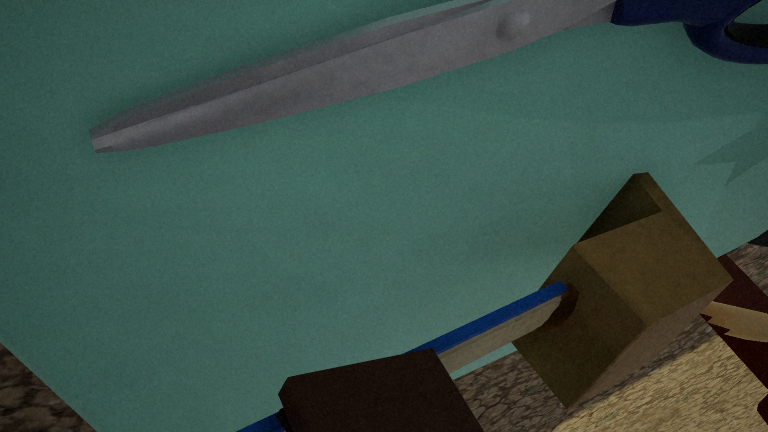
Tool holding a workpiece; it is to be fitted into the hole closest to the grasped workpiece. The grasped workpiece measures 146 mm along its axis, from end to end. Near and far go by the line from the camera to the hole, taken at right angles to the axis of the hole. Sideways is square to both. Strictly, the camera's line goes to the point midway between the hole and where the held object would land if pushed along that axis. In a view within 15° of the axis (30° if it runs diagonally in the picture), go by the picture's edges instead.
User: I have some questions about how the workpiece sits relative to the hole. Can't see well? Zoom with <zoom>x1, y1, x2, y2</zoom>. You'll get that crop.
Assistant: <zoom>420, 180, 610, 370</zoom>
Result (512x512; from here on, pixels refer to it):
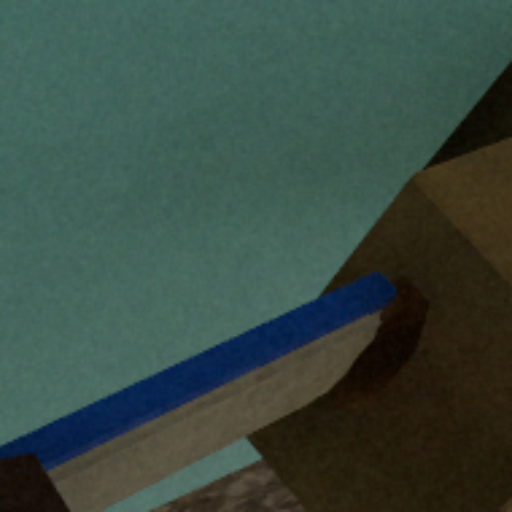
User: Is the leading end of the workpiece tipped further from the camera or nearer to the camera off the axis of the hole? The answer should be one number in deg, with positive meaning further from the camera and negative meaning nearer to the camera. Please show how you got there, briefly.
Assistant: If it were straight, the workpiece would be seen about 40° from end-on
It's seen about 40° from end-on
Its back end leans 40 - 40 = 0°
Answer: 0
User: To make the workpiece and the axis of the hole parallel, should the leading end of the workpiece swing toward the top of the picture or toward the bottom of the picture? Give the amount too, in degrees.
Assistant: down, 1°
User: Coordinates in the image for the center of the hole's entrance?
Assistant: [370, 345]
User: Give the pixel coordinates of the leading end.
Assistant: [356, 328]
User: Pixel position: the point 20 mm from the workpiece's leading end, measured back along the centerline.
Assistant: [198, 405]
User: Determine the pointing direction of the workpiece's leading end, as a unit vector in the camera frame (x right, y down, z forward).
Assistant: [0.72, -0.21, 0.66]
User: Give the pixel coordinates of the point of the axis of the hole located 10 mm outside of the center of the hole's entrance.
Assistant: [293, 380]
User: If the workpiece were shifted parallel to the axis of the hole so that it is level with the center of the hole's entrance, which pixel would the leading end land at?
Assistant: [362, 325]
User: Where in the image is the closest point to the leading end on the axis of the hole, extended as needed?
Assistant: [364, 347]
